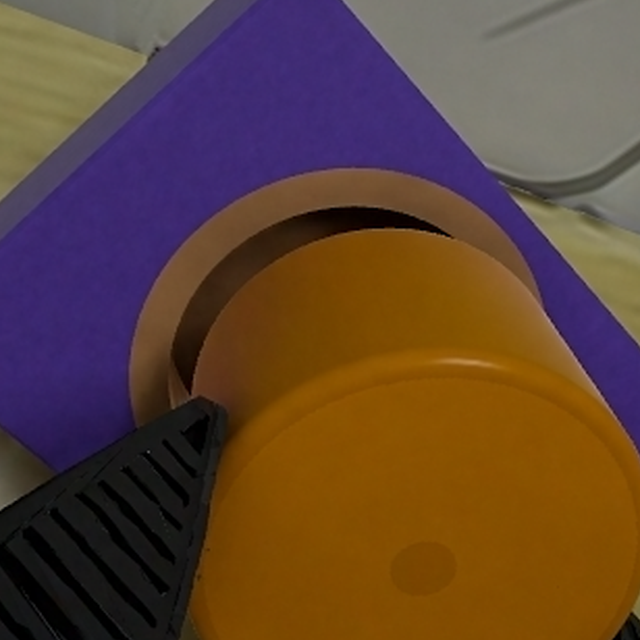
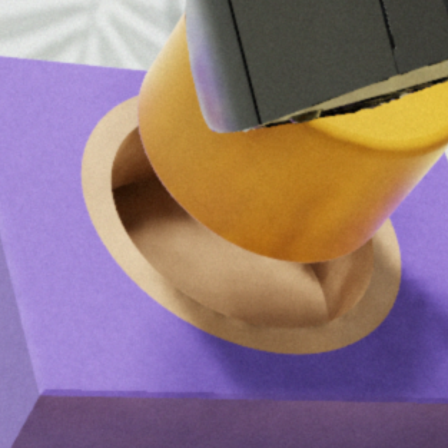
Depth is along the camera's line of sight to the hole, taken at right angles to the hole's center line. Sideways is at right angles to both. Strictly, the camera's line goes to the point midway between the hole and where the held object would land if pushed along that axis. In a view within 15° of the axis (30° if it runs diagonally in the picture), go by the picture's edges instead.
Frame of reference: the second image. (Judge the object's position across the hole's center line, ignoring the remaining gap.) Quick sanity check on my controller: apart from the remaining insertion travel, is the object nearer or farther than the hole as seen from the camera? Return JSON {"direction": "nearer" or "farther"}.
{"direction": "farther"}
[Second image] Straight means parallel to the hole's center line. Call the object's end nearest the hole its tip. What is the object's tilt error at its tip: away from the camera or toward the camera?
The tip is off by 4° away from the camera.
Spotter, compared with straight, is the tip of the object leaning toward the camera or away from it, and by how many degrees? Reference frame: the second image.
Away from the camera, 4°
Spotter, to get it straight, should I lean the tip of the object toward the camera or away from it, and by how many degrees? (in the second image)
Toward the camera, 4°
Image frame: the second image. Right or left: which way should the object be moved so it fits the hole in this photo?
right
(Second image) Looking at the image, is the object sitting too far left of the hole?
Yes
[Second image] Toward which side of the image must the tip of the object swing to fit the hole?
Right
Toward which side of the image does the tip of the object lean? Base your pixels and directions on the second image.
Left
